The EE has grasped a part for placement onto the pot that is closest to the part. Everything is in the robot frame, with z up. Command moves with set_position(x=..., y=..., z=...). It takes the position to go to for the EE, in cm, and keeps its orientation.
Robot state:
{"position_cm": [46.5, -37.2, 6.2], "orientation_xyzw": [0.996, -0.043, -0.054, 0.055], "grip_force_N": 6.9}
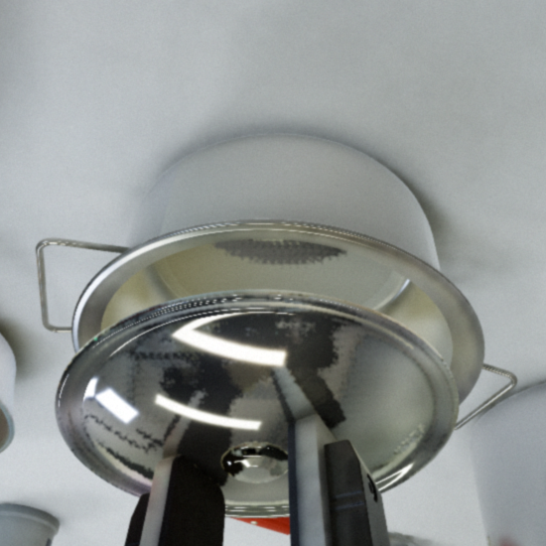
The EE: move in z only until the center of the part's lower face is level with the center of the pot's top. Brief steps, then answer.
Now at [46.5, -37.2, 6.2]
Move by [0.0, 0.0, -1.4]
x: 46.5 + 0.0 = 46.5
y: -37.2 + 0.0 = -37.2
z: 6.2 - 1.4 = 4.8
So: set_position(x=46.5, y=-37.2, z=4.8)
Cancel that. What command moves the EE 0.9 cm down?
set_position(x=46.5, y=-37.2, z=5.3)
